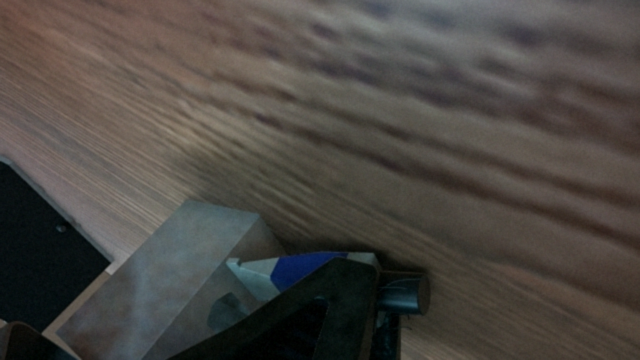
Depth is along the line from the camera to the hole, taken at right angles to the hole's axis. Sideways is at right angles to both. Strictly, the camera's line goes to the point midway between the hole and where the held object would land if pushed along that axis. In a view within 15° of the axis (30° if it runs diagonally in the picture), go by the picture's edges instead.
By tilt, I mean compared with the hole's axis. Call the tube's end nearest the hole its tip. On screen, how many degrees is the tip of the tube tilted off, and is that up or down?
12°, down
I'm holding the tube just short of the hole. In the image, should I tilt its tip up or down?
Up
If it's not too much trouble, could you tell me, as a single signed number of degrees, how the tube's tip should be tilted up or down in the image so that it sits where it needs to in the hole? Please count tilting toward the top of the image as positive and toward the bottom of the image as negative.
+12°
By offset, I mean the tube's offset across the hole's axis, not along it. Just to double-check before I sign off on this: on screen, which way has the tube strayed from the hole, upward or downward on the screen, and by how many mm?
Upward, 13.9 mm
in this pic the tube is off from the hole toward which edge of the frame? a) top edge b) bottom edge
a
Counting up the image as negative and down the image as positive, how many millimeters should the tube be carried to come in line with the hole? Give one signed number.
+13.9 mm
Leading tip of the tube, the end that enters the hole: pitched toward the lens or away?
Toward the lens
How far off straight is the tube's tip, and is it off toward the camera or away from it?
4°, toward the camera
